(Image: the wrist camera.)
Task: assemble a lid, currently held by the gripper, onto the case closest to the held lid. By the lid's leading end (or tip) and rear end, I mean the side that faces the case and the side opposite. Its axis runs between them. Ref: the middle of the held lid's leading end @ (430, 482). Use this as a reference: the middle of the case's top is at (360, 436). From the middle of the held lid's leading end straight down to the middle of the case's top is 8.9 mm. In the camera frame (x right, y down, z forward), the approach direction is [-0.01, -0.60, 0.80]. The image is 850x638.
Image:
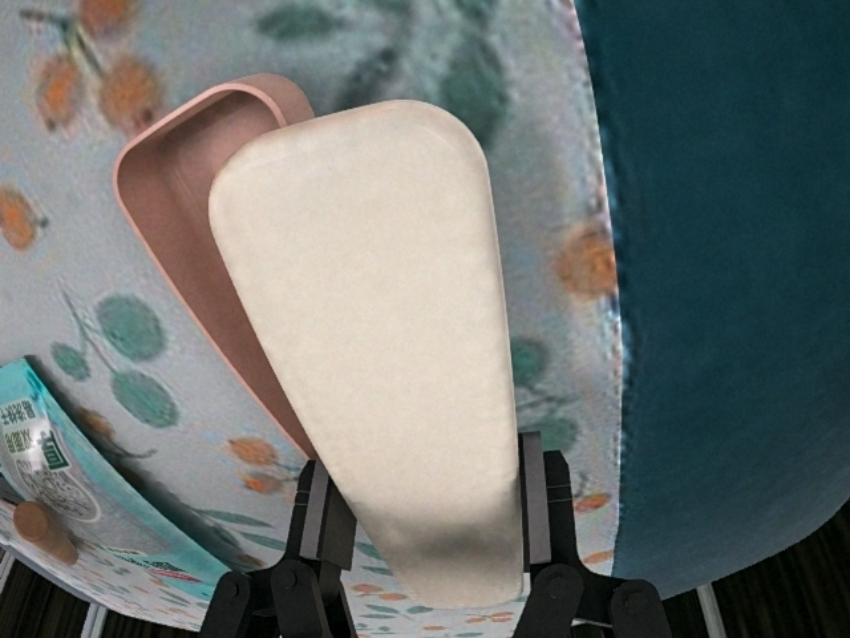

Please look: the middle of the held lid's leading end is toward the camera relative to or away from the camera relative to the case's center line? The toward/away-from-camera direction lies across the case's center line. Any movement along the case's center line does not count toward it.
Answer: Away
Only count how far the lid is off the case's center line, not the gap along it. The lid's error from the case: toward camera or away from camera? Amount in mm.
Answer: Away from camera, 9 mm.
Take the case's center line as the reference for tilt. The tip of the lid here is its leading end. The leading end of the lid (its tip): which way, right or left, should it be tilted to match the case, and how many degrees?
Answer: Left, 4°
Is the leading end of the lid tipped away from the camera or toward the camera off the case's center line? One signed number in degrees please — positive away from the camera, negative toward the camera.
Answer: 3
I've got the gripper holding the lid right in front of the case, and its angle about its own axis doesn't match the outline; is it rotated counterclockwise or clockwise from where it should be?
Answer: It's rotated 8° clockwise from where it should be.
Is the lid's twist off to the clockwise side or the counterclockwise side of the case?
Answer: clockwise
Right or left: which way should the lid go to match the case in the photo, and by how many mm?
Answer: Left, 21 mm
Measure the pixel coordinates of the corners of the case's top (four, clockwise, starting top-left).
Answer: (95, 166), (259, 58), (501, 545), (406, 559)
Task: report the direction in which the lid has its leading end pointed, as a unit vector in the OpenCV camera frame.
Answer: [0.06, -0.55, 0.83]
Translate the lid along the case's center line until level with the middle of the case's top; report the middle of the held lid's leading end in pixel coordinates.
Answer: (430, 457)
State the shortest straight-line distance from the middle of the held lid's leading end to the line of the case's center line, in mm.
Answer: 23 mm
